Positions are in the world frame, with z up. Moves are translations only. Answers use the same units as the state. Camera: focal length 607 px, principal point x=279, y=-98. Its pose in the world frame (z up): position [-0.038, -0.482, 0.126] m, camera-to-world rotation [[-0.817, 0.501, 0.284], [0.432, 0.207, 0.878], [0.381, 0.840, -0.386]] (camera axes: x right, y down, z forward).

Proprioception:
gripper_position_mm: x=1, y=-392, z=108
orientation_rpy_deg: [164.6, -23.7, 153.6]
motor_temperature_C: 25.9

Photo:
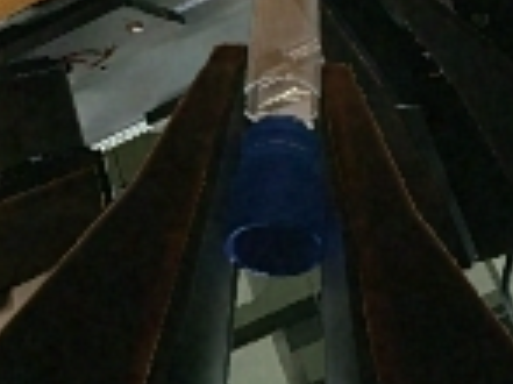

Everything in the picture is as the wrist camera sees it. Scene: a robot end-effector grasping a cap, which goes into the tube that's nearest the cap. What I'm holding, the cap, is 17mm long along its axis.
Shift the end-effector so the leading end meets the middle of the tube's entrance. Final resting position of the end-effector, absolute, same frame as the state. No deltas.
x=0, y=-391, z=104
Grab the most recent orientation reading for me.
[164.6, -23.7, 153.6]
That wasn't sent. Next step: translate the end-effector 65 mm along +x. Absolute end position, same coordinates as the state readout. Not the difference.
x=66, y=-392, z=108
